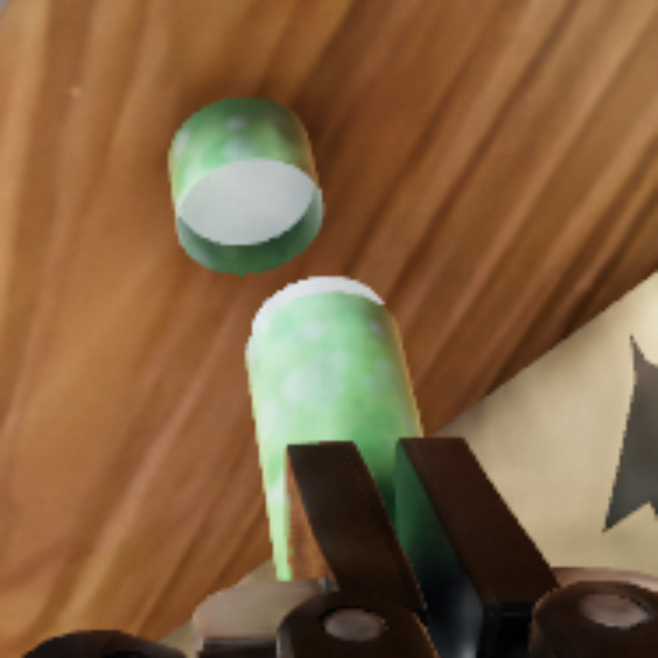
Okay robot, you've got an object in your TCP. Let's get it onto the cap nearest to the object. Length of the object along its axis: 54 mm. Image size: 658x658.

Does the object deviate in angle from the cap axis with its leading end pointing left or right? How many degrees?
0 degrees

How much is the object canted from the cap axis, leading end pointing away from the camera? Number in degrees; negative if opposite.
-1

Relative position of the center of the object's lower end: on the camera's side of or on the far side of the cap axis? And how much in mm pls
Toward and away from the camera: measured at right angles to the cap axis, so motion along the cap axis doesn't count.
6 mm to the far side

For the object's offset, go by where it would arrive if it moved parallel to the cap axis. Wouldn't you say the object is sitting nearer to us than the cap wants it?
No

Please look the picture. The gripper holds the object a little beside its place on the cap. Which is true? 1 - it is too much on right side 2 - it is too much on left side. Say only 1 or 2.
1

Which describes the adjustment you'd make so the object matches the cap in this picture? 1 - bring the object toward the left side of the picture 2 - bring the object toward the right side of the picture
1
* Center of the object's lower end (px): (317, 320)
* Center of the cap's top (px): (246, 195)
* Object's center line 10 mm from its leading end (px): (329, 380)
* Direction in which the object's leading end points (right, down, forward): [-0.04, -0.74, 0.67]
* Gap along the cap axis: 18 mm
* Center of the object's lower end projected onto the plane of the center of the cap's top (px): (297, 223)
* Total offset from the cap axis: 8 mm
